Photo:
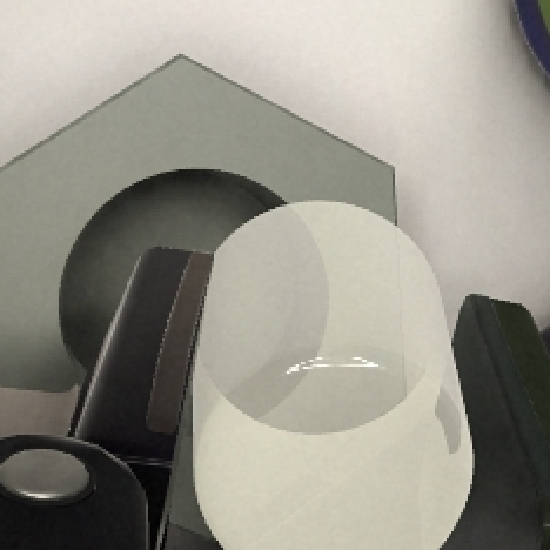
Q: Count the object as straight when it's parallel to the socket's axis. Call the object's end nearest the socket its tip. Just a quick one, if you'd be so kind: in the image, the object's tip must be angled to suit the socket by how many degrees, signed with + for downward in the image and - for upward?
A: +12°
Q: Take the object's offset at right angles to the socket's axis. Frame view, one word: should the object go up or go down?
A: up
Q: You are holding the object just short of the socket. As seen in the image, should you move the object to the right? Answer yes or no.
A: No
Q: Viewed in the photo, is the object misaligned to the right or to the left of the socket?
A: Right
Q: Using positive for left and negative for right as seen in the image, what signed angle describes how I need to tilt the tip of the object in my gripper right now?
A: 12°
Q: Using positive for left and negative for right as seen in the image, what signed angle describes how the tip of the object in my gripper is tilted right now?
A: -12°
